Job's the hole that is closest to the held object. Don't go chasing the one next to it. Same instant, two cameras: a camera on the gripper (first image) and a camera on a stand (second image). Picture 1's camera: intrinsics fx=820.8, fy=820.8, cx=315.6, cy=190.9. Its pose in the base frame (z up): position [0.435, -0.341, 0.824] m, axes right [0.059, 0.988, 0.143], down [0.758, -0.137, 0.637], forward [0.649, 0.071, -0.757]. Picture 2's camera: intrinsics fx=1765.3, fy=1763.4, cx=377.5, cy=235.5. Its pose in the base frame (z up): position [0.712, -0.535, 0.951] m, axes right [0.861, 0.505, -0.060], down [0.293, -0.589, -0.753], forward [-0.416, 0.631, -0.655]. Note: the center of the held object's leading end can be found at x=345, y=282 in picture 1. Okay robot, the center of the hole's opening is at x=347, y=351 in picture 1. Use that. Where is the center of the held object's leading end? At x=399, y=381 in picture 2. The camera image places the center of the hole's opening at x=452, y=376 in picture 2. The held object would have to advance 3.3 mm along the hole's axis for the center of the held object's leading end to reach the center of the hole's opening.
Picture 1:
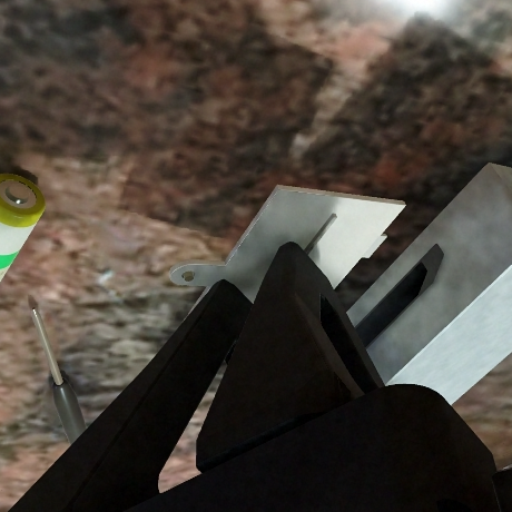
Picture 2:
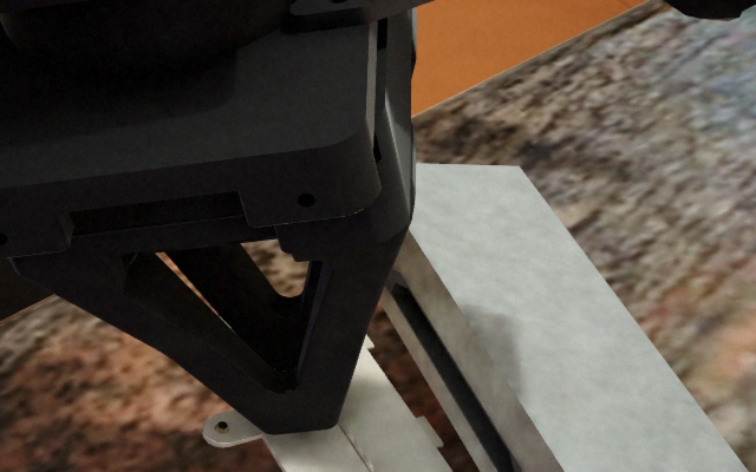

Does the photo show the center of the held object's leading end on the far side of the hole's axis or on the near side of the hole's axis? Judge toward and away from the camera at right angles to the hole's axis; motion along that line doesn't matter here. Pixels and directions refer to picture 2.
Far side
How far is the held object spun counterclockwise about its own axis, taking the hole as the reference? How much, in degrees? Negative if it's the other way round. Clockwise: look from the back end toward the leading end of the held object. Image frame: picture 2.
-4
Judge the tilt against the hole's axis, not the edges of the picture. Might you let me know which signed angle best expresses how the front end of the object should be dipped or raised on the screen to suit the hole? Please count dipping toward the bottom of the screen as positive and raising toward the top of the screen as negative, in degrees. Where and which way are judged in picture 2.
+12°
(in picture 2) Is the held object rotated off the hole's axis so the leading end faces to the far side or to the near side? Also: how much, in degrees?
1 deg to the far side
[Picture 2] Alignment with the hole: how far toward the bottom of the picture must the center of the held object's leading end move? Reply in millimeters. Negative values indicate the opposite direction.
-0.6
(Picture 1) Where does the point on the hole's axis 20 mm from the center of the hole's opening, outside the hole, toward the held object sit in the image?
x=285, y=353
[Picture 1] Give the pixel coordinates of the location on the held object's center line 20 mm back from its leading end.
x=271, y=278
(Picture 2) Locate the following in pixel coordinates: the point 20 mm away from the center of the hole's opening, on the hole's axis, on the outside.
x=361, y=379
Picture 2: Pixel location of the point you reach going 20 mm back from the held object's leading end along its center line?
x=312, y=405
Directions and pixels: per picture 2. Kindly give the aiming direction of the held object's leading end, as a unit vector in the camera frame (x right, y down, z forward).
[0.86, -0.20, 0.48]
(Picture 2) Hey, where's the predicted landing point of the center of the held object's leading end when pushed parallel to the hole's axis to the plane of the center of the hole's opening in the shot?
x=413, y=380
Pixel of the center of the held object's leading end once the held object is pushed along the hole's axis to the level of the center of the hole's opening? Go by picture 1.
x=355, y=283
